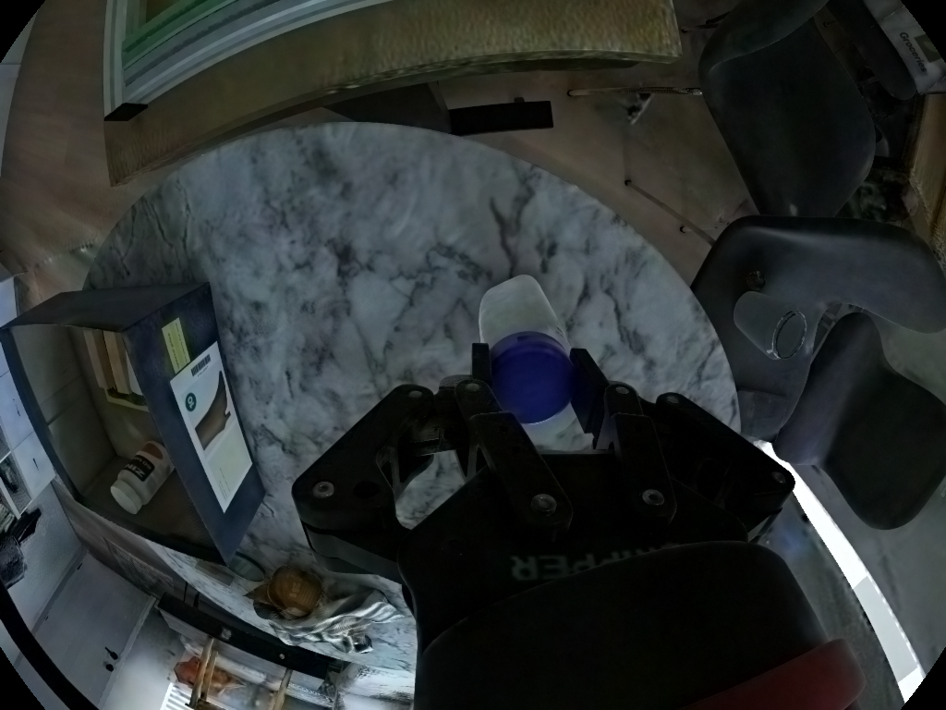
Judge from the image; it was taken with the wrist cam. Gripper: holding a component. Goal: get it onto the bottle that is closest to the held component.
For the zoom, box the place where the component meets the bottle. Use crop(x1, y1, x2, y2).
crop(400, 230, 680, 510)
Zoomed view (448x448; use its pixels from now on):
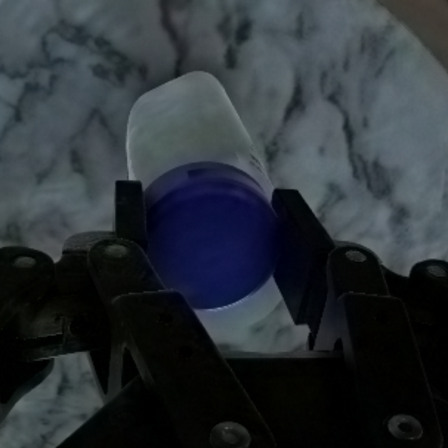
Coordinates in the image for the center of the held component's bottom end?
(201, 224)
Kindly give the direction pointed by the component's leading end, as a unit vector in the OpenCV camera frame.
[0.00, -0.44, 0.90]
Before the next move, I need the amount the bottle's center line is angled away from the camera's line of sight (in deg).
35
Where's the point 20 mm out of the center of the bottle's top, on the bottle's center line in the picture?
(240, 324)
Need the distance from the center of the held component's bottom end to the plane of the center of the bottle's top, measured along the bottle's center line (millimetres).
2.8
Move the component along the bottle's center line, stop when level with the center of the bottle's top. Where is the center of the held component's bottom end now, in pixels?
(200, 219)
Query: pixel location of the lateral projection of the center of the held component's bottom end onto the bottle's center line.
(231, 290)
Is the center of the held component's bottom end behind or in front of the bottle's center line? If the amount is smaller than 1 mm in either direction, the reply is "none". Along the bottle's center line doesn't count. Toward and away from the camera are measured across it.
In front
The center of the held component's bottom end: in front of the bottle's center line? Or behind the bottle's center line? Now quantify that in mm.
25.1 mm in front
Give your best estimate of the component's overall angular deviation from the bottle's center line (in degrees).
1
